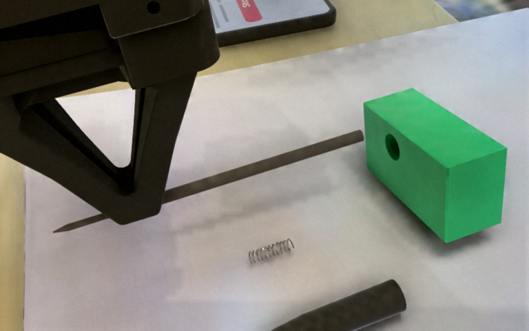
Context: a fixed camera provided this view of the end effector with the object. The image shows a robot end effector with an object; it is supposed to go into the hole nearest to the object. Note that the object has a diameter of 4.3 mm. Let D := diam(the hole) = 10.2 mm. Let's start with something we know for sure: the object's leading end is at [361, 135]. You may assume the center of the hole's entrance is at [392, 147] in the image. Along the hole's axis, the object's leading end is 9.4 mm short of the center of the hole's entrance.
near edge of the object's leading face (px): [363, 134]
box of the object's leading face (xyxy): [359, 129, 364, 141]
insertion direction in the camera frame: [0.93, -0.29, 0.22]
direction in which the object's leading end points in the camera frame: [0.95, -0.30, 0.12]
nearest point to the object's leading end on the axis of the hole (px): [369, 154]
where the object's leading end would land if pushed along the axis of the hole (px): [384, 128]
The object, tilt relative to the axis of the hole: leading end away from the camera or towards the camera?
towards
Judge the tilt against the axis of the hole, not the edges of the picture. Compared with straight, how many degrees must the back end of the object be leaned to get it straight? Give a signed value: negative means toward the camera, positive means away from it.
-6°
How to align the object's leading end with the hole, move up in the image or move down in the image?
down
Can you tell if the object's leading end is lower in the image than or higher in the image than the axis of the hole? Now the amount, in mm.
higher, 7.4 mm
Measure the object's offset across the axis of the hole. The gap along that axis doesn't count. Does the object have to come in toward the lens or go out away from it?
in
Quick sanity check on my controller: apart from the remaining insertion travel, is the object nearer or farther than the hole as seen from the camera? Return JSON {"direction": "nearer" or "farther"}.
{"direction": "farther"}
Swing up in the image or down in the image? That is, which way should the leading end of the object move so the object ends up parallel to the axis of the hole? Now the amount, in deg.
0°
